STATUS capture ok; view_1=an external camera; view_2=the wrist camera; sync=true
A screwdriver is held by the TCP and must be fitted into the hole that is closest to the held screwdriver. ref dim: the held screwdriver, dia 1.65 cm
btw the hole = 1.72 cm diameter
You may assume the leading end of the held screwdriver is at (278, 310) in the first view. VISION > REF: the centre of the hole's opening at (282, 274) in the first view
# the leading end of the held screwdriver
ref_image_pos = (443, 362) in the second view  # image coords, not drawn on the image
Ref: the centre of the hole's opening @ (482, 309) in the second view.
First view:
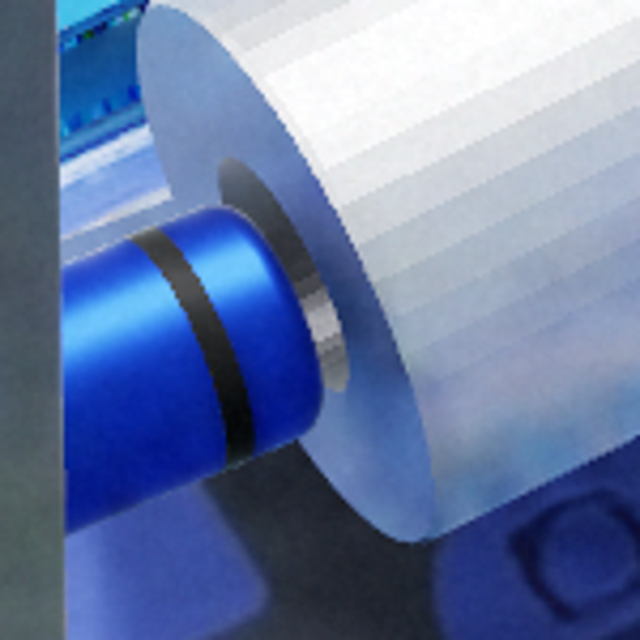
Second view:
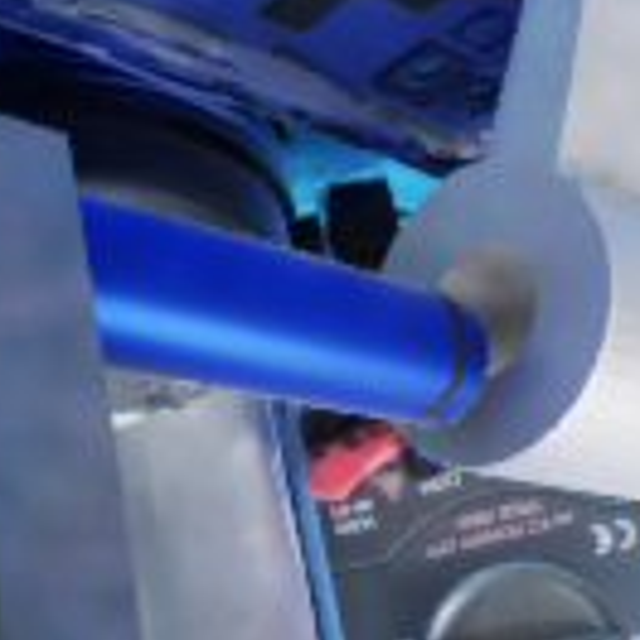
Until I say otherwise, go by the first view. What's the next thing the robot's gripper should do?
Tilt the screwdriver's tail end 4° down in the image, pivoting on its leading end. Move the screwdriver 2.0 mm up in the image and 7.4 mm farther from the camera. Then slide it straight in.
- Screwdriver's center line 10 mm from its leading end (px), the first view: (140, 368)
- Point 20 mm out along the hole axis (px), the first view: (17, 406)
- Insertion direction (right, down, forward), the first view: [0.88, -0.43, 0.18]
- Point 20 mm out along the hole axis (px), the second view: (374, 277)
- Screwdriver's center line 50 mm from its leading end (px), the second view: (137, 291)
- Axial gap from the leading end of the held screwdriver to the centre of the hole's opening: 3.2 mm
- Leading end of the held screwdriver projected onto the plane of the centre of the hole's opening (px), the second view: (459, 366)
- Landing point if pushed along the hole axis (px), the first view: (321, 289)
